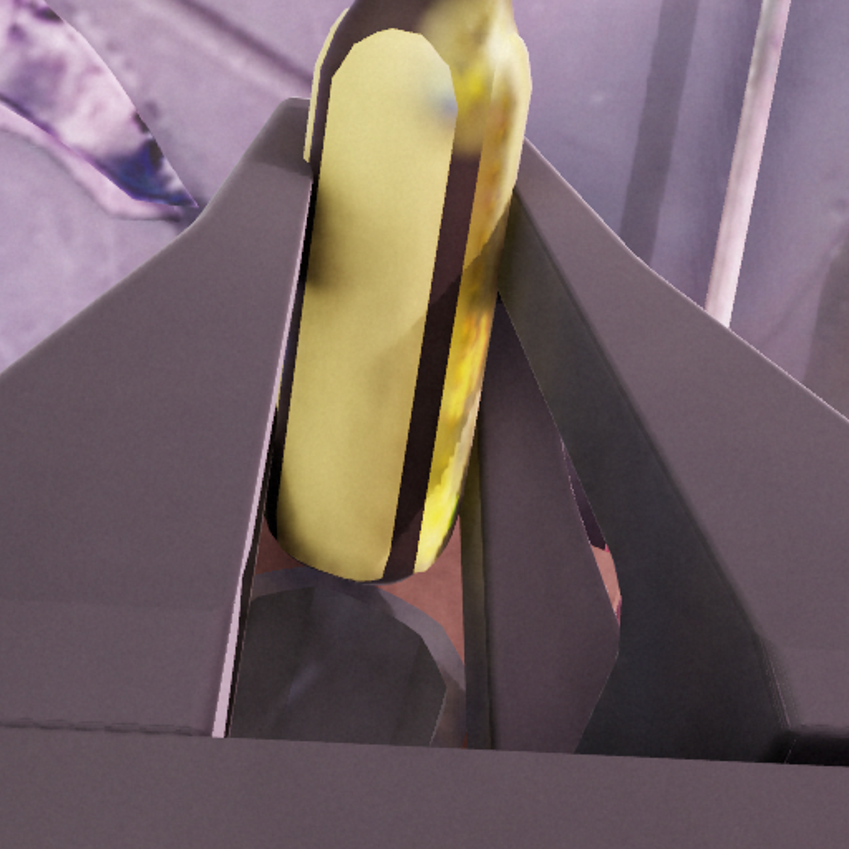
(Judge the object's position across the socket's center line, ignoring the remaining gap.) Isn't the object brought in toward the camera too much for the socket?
No

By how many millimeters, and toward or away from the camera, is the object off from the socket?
5 mm away from the camera.

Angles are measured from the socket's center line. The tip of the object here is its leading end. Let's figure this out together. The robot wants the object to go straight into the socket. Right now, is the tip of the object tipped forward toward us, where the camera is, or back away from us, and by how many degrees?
Forward toward us, 8 degrees.

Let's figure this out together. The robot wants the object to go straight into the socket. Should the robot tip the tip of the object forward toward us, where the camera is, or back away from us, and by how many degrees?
Back away from us, 8 degrees.

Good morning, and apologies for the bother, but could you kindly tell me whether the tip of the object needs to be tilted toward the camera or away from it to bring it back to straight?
Away

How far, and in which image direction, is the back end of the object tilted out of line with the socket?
5° to the left

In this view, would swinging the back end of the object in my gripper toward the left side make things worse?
Yes
